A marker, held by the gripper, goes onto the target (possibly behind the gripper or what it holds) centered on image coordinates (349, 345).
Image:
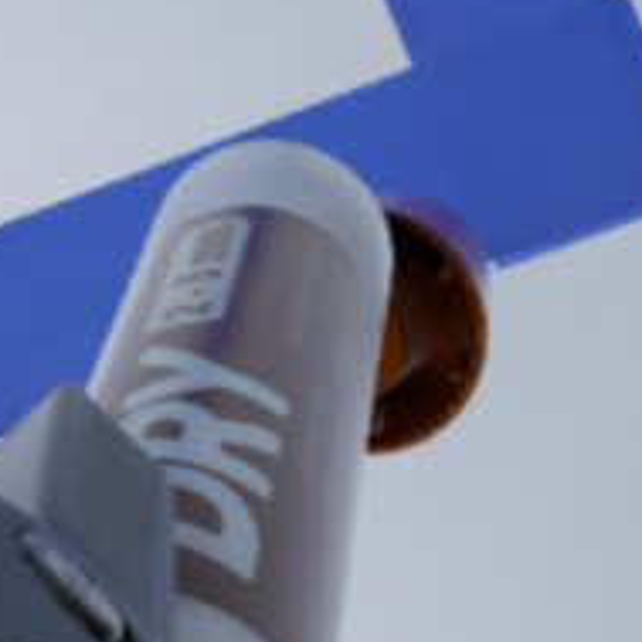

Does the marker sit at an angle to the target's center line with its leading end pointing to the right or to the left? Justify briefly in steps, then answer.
Leading end at (271, 255)
50 mm back along its center line: (202, 510)
If it were straight, that would be at (112, 399)
The difference has a component of 87.7 px to the right
At about 17.16 px/mm, that's 87.7 / 17.16 = 5.1 mm
Its tail end leans asin(5.1 / 50) = 6° that way, so its leading end points to the left
Final answer: Left

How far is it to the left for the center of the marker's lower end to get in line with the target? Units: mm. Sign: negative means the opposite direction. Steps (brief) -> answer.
Leading end at (271, 255), target at (349, 345)
Gap along the axis ≈ 2.6 mm
Pushed straight on, it lands at (277, 249)
Its miss has a component of 72.4 px to the left
Scale that way ≈ 13.33 px/mm
Offset = 72.4 / 13.33 = 5.4 mm
Final answer: -5.4

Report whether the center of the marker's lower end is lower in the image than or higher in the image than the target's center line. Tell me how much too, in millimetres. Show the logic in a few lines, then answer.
Leading end at (271, 255), target at (349, 345)
Gap along the axis ≈ 2.6 mm
Pushed straight on, it lands at (277, 249)
Its miss has a component of 93.1 px toward the top of the picture
Scale that way ≈ 13.32 px/mm
Offset = 93.1 / 13.32 = 7.0 mm
Final answer: Higher, 7.0 mm

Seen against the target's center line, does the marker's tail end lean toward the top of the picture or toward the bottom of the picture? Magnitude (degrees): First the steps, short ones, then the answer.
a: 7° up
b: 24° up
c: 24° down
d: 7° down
Leading end at (271, 255)
50 mm back along its center line: (202, 510)
If it were straight, that would be at (112, 399)
The difference has a component of 109.7 px toward the bottom of the picture
At about 17.25 px/mm, that's 109.7 / 17.25 = 6.4 mm
Its tail end leans asin(6.4 / 50) = 7° that way, so its leading end points toward the top of the picture
Final answer: d
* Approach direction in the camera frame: [0.21, -0.09, 0.97]
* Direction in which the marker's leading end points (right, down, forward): [0.10, -0.22, 0.97]
